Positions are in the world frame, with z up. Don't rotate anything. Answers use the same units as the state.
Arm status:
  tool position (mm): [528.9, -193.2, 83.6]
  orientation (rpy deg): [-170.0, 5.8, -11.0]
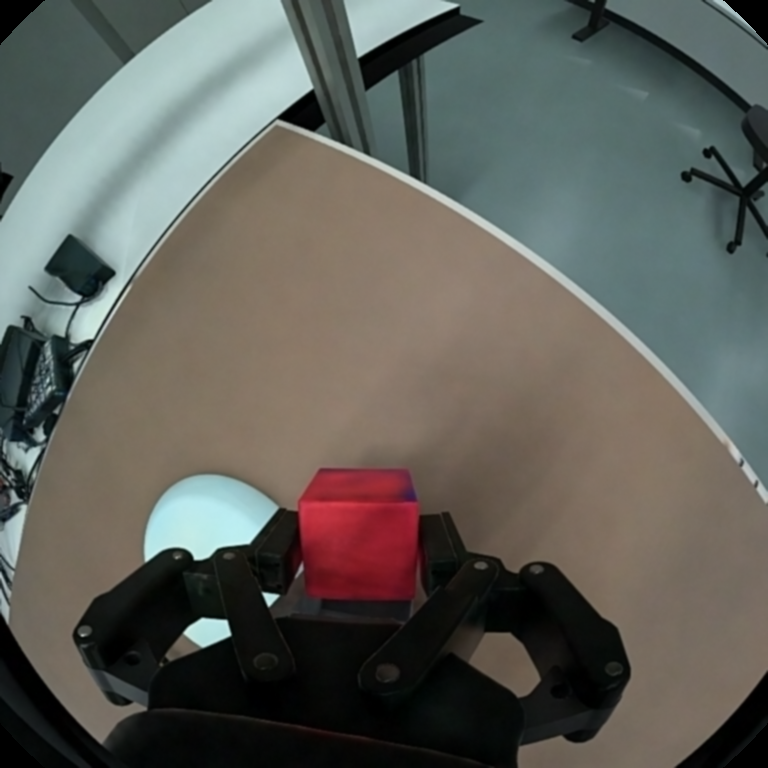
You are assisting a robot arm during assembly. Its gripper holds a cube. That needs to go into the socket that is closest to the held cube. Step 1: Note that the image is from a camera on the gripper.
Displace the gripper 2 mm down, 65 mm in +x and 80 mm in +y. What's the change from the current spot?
[65.0, 80.0, -2.0]
